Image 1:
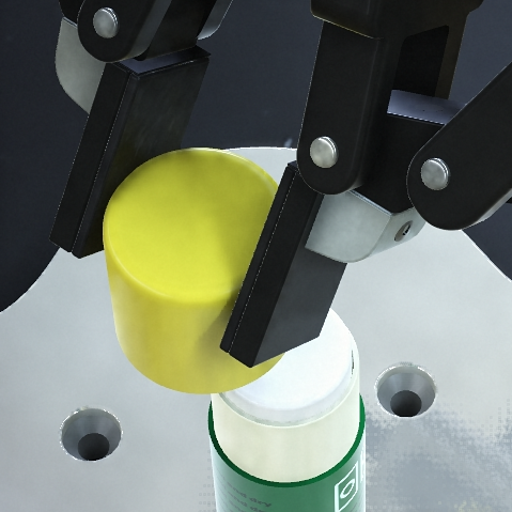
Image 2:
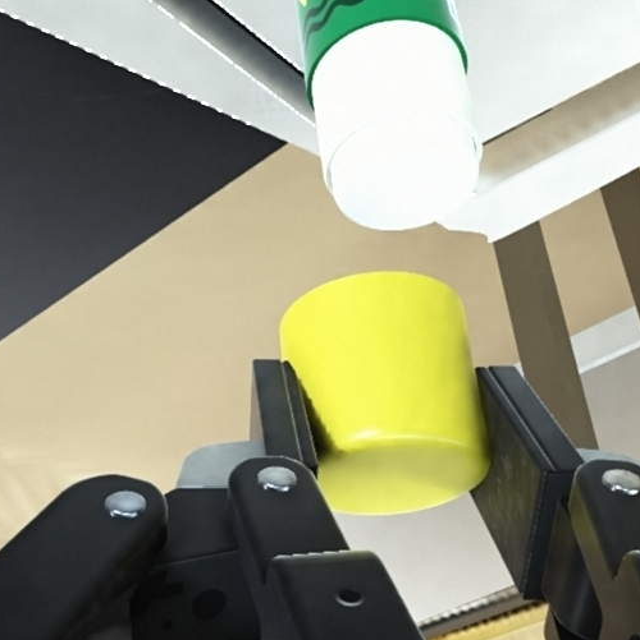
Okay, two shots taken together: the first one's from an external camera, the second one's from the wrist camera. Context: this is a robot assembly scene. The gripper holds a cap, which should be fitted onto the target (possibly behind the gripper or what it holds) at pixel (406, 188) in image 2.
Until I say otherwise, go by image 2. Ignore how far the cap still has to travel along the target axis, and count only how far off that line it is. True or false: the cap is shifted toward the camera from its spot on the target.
False
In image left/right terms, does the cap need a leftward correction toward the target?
No
